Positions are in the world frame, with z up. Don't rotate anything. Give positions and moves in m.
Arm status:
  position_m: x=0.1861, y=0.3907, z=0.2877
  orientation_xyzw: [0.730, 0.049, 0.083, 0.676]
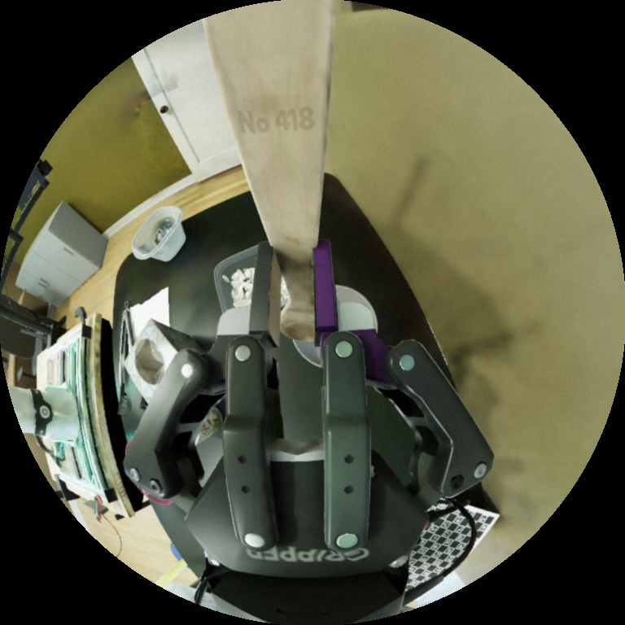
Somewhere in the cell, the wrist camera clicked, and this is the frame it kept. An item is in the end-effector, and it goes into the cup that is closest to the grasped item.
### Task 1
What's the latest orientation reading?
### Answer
[0.730, 0.049, 0.083, 0.676]
